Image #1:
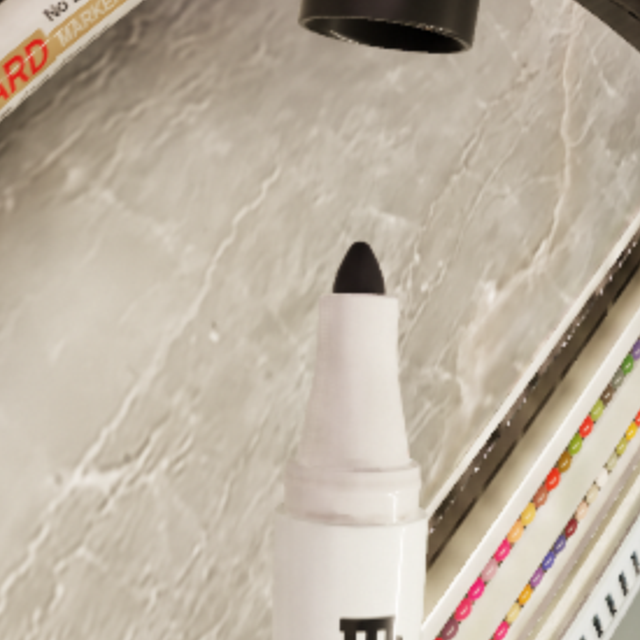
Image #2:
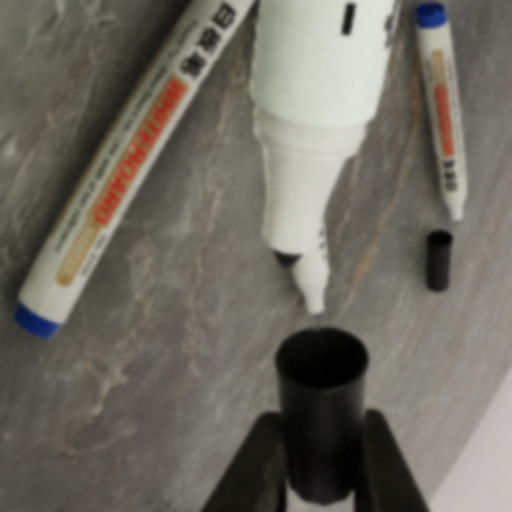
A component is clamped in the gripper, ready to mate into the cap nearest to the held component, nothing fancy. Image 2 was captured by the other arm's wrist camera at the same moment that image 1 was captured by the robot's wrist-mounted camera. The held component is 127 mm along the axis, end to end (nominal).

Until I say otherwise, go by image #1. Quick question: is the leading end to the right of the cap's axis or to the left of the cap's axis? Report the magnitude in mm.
Right, 0.6 mm

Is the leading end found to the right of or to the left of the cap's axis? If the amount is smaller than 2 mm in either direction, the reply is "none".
none

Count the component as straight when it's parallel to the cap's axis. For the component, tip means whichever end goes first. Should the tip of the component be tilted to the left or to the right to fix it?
The tip should be tilted to the right.

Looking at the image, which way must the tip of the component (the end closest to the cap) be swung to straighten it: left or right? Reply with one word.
right

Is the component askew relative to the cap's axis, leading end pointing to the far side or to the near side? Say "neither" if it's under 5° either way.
Far side

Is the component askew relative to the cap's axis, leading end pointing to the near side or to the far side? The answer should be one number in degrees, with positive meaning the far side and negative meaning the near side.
10.0

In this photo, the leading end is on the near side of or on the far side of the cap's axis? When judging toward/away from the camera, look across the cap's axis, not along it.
Far side

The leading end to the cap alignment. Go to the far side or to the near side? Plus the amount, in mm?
Near side, 4.6 mm
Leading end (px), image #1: [360, 240]
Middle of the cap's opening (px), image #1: [384, 35]
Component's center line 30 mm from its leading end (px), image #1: [349, 577]
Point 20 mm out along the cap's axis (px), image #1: [348, 273]
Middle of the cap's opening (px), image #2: [321, 357]
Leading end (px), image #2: [285, 266]
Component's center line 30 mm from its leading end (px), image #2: [322, 43]
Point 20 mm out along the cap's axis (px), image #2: [320, 246]
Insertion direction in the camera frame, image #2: [0.03, 0.91, 0.41]
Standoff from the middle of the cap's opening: 17.4 mm
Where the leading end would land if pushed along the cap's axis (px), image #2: [291, 360]
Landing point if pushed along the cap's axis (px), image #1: [391, 45]
